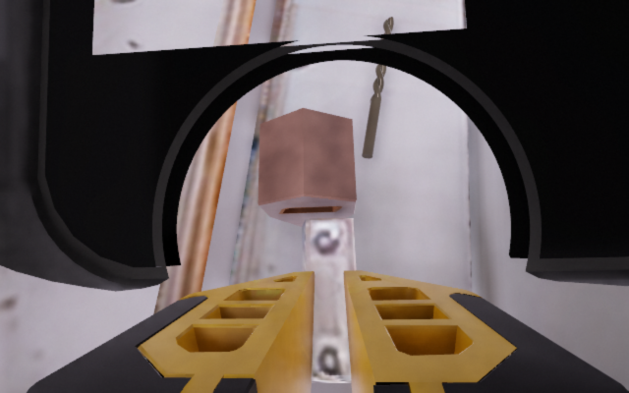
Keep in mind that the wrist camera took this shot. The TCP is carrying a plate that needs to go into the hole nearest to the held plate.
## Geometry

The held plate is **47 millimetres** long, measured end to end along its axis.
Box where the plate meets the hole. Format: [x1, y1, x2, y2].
[210, 113, 490, 393]
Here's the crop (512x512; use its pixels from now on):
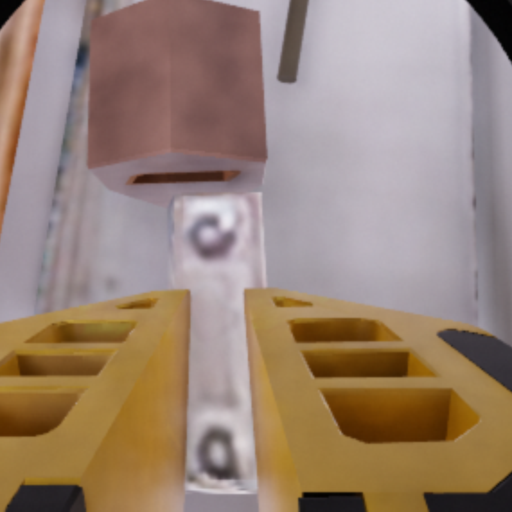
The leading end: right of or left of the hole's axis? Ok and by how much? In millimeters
Right, 6 mm
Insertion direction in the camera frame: [-0.02, -0.96, 0.27]
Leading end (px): (213, 194)
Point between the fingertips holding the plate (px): (215, 319)
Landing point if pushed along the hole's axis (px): (212, 177)
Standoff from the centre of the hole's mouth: 3 mm
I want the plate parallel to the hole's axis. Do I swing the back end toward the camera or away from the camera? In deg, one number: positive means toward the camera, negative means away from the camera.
-6
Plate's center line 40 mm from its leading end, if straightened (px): (220, 442)
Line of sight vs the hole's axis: 77°
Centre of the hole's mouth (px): (181, 177)
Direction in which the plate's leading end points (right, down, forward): [-0.02, -0.93, 0.36]
